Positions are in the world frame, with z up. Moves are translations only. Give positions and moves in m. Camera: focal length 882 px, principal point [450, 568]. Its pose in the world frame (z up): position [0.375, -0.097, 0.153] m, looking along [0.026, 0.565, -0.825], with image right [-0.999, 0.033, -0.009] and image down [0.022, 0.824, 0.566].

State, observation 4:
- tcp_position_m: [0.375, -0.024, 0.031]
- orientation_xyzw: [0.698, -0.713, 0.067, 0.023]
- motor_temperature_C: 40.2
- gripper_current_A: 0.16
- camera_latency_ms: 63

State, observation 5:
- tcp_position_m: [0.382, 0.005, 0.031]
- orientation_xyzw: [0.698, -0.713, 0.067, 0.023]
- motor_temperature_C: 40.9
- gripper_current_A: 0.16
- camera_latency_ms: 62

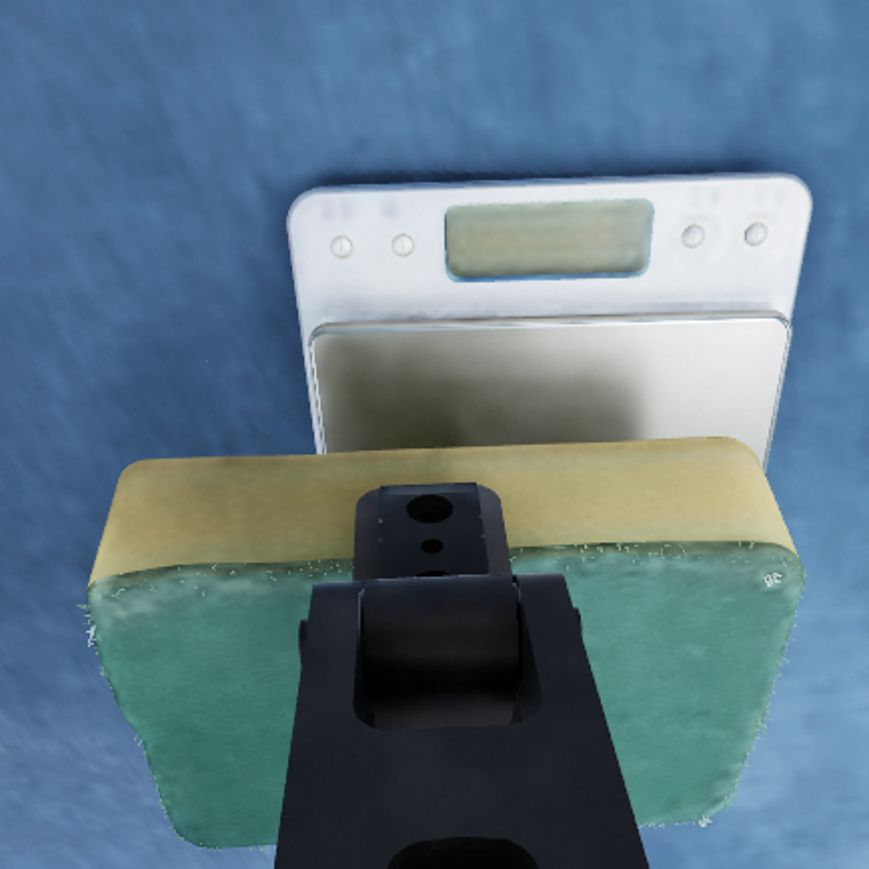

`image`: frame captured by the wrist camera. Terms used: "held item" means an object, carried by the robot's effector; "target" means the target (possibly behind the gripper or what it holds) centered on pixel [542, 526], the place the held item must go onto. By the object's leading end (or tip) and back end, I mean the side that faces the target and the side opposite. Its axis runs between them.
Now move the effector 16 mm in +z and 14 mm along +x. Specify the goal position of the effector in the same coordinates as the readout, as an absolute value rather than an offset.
[0.396, 0.005, 0.047]

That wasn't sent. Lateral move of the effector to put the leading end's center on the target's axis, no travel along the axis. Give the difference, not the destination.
[-0.021, 0.008, 0.000]
